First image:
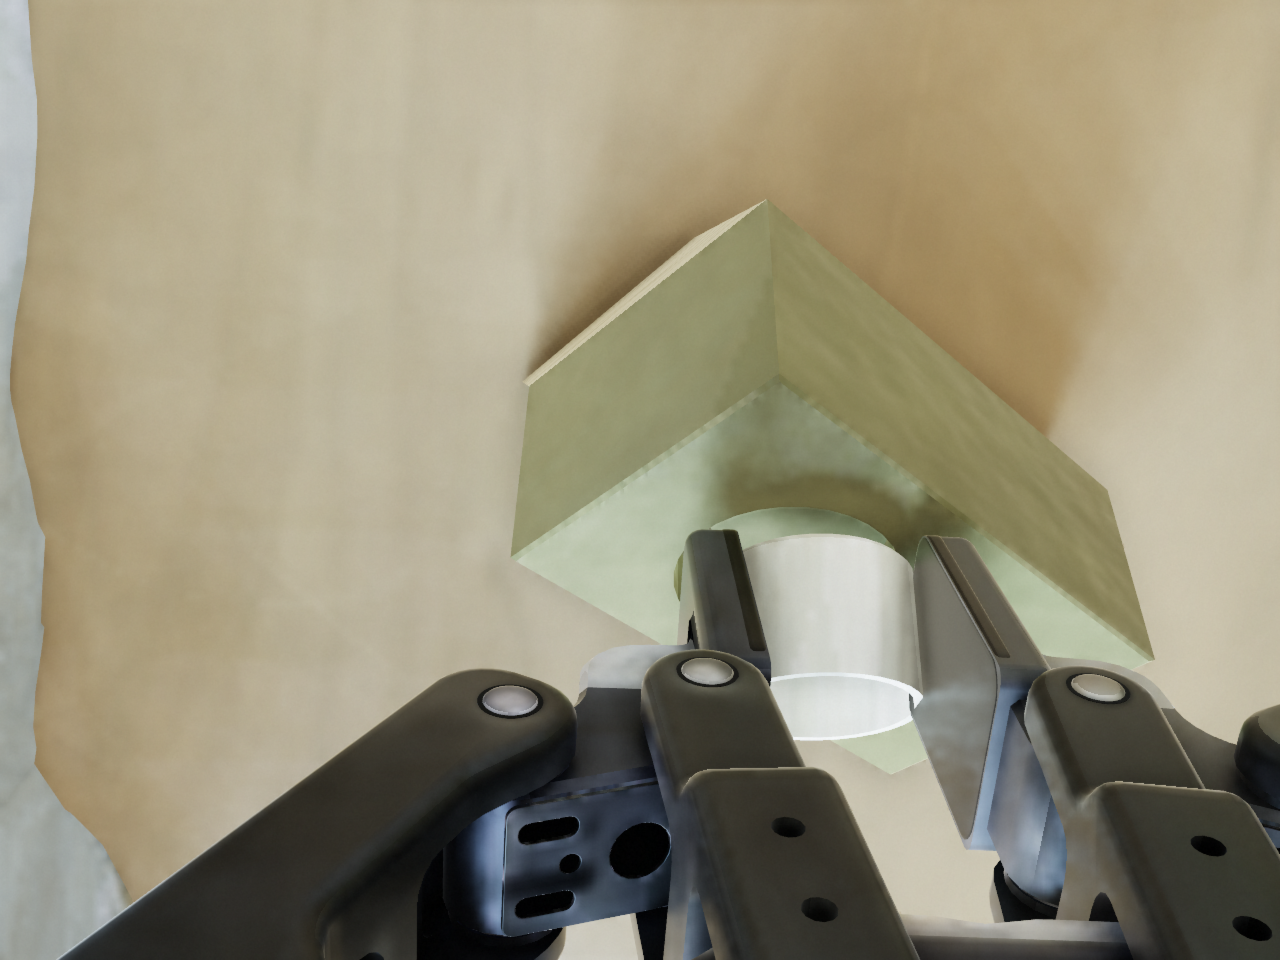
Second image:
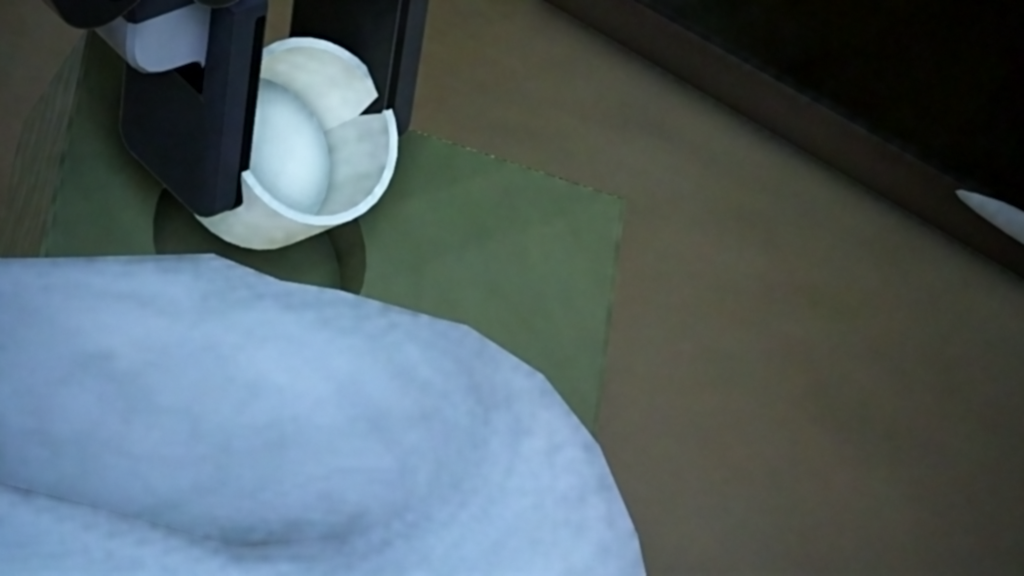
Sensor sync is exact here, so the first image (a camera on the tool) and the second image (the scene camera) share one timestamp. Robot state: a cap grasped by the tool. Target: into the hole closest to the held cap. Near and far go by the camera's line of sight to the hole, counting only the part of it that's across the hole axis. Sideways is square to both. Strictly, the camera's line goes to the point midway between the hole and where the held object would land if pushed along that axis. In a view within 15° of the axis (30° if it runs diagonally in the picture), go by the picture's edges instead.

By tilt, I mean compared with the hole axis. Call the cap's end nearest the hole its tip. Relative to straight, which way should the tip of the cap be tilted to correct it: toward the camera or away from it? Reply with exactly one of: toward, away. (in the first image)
away
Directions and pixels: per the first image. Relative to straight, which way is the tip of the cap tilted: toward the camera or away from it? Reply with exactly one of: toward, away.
toward
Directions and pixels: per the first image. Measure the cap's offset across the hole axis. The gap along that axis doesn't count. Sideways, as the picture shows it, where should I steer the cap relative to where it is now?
Further left
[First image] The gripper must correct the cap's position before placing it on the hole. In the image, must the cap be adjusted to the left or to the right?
To the left
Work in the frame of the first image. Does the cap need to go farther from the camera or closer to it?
Farther from the camera, by 10 mm.
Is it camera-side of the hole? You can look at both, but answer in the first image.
Yes.
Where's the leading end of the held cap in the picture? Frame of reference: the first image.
(812,573)
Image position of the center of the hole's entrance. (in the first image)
(786,579)
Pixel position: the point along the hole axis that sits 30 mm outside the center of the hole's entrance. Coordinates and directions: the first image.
(798,770)
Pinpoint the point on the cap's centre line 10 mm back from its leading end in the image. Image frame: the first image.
(816,644)
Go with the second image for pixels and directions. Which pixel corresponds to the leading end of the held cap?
(251,159)
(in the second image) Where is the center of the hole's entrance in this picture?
(260,244)
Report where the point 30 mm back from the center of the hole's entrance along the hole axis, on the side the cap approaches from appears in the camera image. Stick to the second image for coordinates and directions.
(337,158)
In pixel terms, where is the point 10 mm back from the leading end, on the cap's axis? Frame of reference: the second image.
(284,144)
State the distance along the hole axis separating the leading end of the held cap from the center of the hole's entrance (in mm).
7
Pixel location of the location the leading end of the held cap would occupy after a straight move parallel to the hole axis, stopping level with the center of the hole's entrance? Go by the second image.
(235,178)
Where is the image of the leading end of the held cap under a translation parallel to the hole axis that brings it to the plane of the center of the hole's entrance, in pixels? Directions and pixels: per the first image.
(809,535)
